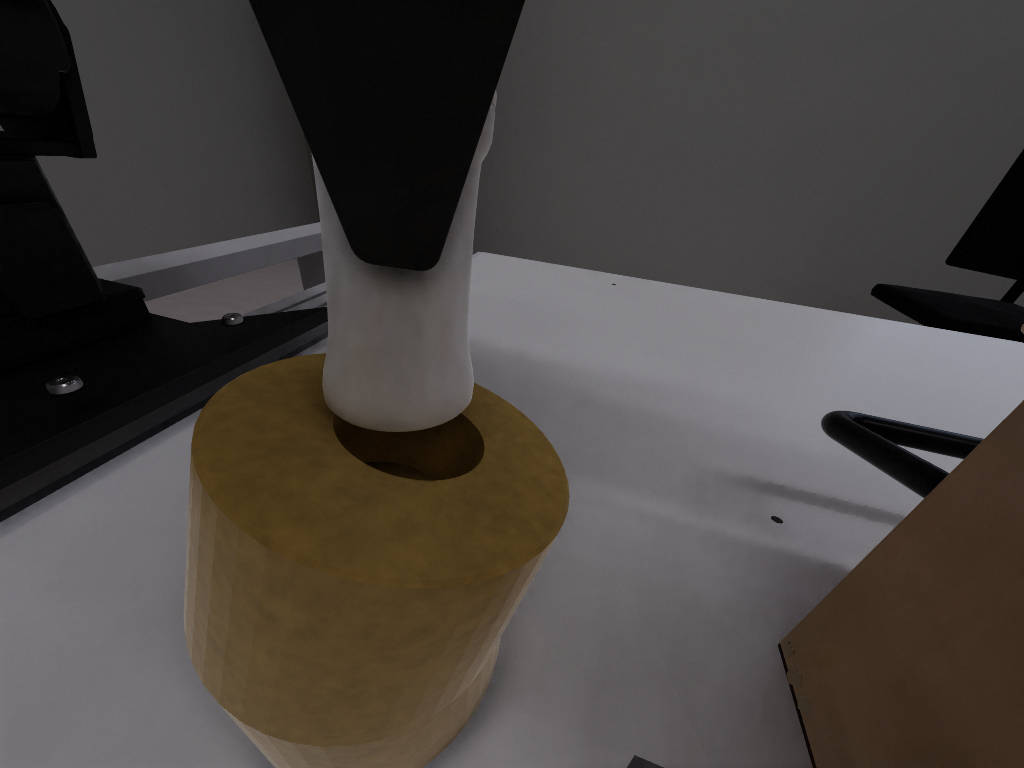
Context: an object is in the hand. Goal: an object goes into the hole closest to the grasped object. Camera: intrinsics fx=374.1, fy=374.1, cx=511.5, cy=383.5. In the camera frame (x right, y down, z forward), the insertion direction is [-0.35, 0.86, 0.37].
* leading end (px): (402, 394)
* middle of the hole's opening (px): (414, 429)
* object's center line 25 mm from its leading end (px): (401, 278)
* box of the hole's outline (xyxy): [333, 390, 484, 480]
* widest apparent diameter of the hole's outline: 154 px
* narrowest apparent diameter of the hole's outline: 84 px
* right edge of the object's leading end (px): (471, 399)
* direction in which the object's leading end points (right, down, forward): [-0.13, 0.88, 0.45]
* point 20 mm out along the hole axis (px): (441, 343)
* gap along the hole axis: 4 mm
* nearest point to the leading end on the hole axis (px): (418, 414)
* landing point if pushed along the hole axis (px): (398, 409)
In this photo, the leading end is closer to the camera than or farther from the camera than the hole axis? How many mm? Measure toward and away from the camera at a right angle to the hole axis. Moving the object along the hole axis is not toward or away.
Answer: farther, 6 mm
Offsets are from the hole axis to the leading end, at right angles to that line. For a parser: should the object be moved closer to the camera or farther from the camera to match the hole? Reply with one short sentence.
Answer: It should be moved closer to the camera.
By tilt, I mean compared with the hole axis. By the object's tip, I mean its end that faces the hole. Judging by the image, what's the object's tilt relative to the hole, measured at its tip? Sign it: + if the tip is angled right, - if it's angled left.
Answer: 13.6°
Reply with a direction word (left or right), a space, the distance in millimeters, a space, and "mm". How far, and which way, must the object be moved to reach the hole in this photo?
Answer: right 4 mm
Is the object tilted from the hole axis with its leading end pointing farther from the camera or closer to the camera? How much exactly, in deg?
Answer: farther, 2.7°
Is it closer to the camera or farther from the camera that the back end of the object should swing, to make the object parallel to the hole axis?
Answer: farther
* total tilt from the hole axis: 13.9°
